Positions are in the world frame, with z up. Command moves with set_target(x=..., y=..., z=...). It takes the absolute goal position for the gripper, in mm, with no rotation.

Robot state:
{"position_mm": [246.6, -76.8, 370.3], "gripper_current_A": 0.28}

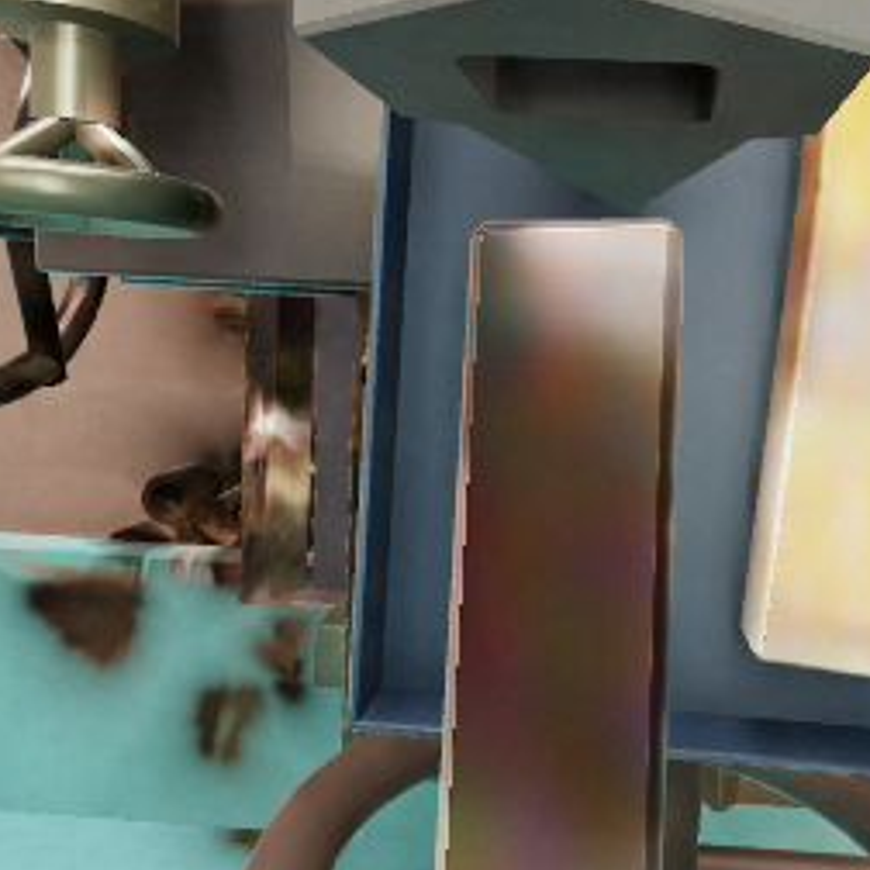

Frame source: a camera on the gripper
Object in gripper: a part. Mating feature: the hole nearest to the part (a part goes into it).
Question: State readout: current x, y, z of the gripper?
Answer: [246.6, -76.8, 370.3]
